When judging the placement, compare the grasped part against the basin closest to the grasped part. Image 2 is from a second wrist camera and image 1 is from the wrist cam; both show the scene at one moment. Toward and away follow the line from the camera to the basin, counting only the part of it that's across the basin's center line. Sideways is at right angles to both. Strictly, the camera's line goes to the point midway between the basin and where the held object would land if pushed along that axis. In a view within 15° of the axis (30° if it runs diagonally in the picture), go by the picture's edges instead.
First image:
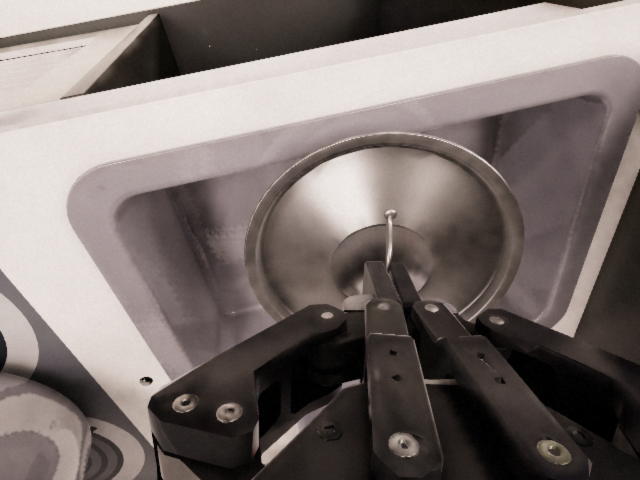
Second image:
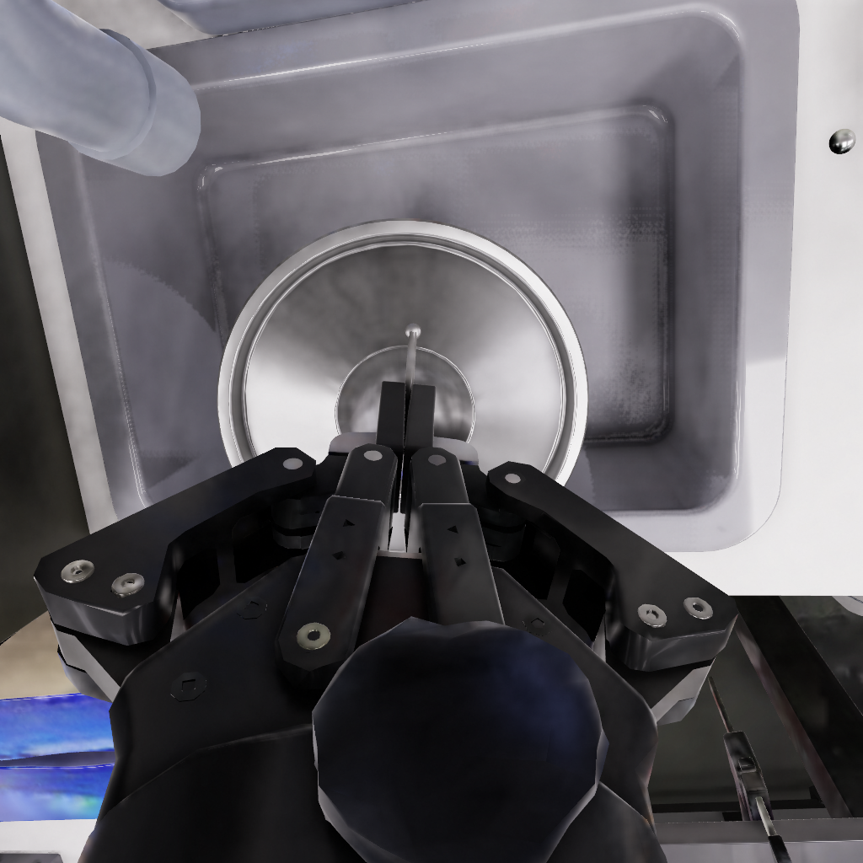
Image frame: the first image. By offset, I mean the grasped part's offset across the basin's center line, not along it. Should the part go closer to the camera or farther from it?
Farther
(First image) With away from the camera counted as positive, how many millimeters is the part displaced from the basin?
-33 mm
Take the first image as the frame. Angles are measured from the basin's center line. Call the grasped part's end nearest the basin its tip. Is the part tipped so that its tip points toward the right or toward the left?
Its tip points toward the right.
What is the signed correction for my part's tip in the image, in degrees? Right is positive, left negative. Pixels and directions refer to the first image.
-10°
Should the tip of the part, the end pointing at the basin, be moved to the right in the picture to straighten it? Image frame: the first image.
No
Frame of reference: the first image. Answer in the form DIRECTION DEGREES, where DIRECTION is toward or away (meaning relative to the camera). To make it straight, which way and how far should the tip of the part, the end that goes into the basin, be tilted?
toward 7
